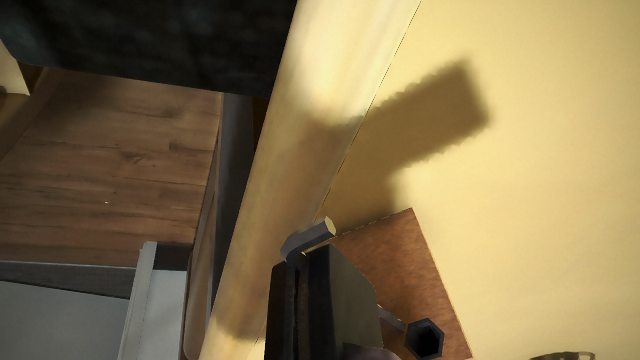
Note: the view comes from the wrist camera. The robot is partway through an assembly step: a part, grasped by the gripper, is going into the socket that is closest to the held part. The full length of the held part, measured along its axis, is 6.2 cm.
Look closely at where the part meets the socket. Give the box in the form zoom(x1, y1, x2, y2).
zoom(320, 220, 460, 360)
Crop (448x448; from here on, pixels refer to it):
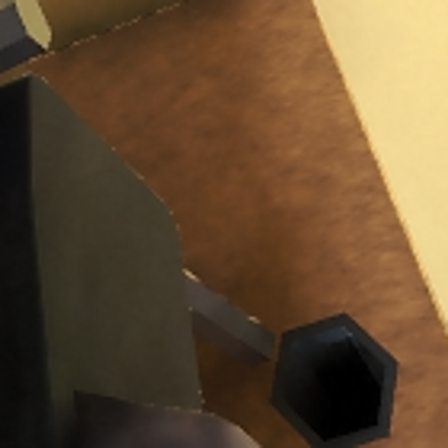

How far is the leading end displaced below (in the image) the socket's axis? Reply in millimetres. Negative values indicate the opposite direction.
-4.0

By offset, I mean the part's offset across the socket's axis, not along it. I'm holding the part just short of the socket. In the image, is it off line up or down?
up
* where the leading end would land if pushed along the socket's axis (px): (259, 349)

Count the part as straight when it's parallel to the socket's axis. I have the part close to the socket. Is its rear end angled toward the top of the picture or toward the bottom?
Bottom
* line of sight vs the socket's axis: 20 deg
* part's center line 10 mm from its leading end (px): (210, 314)
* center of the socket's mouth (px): (333, 382)
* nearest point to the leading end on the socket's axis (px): (329, 377)
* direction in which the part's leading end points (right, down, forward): [0.54, 0.52, 0.66]
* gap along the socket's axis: 1.6 mm

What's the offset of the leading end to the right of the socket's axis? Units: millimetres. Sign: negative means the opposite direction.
-6.5

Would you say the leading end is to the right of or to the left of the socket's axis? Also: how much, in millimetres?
left, 6.5 mm
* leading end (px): (255, 344)
